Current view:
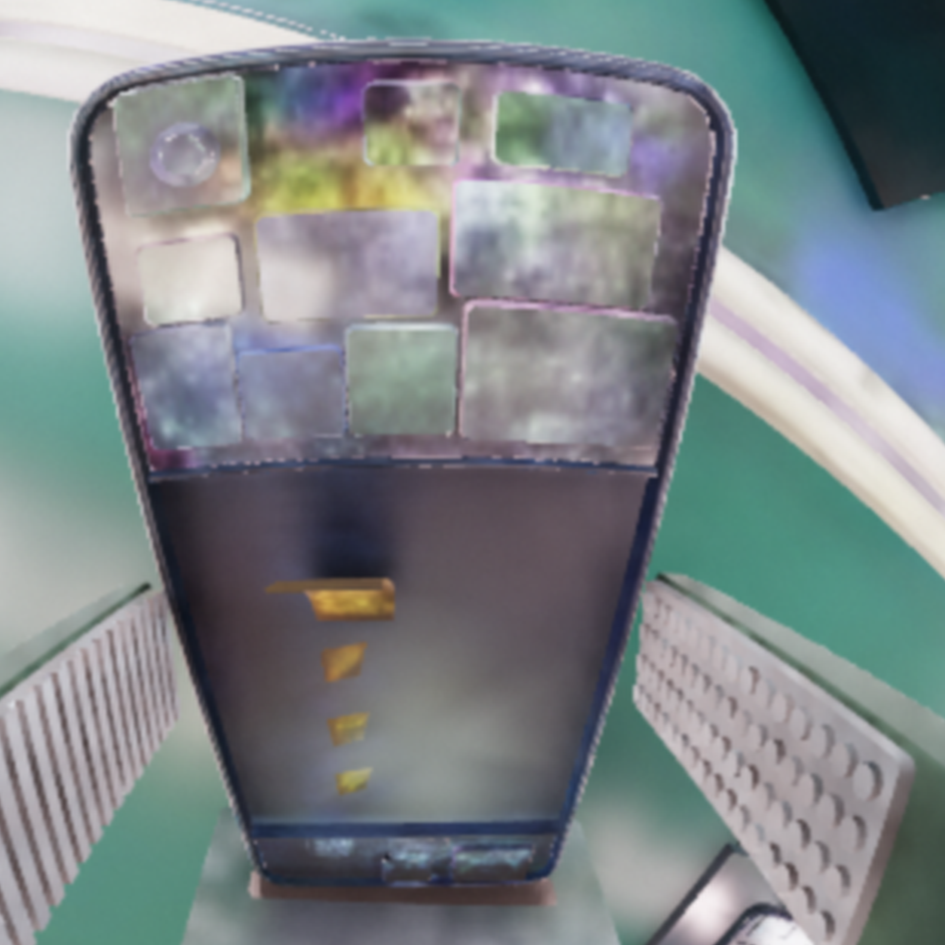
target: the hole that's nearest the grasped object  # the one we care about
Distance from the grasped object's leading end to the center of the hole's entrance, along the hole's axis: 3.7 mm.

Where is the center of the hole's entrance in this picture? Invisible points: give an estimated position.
(404, 888)

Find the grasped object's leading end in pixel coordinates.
(406, 877)

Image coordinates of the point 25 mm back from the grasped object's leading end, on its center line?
(405, 823)

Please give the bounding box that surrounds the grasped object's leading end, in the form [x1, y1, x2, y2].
[275, 861, 537, 890]

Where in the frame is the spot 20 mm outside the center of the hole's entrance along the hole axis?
(409, 827)

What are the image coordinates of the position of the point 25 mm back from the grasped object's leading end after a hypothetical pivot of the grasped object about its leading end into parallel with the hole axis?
(413, 797)

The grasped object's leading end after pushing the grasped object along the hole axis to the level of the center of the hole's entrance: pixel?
(405, 887)

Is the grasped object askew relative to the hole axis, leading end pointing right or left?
Right

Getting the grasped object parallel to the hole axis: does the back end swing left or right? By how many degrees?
3° right

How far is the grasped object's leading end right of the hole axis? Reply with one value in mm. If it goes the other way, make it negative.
0.3

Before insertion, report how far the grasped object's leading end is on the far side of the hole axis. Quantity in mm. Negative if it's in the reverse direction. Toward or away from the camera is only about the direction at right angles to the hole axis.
0.2

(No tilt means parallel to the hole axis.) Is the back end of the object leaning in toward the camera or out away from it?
toward

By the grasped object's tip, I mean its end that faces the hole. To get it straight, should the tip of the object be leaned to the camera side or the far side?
Lean it 19° to the camera side.
